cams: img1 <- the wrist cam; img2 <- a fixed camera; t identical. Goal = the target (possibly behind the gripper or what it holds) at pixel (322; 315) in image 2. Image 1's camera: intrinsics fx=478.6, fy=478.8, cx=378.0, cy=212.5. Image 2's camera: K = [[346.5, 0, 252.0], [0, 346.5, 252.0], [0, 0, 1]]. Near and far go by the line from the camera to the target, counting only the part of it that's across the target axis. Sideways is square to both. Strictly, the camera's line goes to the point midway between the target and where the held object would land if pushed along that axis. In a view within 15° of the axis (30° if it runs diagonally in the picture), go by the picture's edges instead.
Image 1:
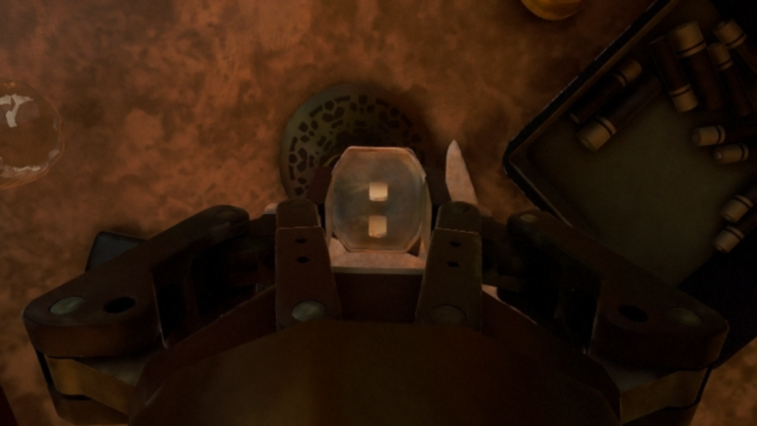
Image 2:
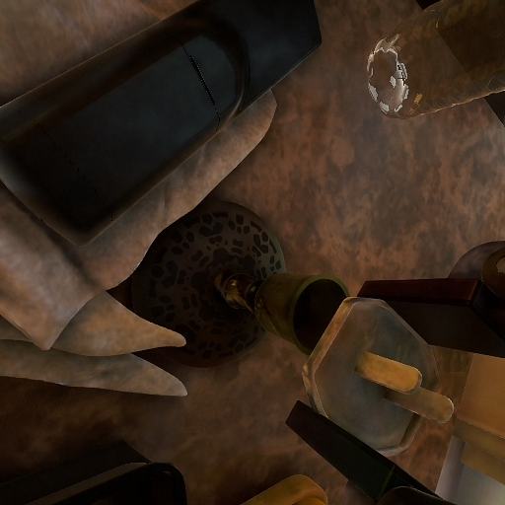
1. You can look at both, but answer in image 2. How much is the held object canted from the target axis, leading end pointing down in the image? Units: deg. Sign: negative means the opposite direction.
+2

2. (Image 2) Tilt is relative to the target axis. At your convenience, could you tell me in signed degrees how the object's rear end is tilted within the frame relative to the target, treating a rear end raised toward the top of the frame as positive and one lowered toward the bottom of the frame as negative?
+2°

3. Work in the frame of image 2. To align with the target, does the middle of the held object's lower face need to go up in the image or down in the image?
up

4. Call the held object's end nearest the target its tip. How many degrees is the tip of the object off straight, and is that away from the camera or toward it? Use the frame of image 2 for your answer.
8°, away from the camera

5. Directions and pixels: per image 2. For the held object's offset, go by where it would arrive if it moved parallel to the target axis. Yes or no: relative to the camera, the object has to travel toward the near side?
No
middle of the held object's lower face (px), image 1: (378, 200)
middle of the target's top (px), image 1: (348, 183)
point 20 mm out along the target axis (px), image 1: (344, 189)
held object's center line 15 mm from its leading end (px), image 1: (378, 213)
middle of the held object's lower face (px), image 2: (371, 374)
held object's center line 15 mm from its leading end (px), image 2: (419, 392)
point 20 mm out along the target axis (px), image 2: (367, 328)
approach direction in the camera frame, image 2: [-0.51, -0.05, 0.86]
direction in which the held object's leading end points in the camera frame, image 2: [-0.42, 0.04, 0.91]
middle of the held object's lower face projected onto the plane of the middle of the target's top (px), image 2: (299, 343)
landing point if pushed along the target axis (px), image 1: (378, 188)
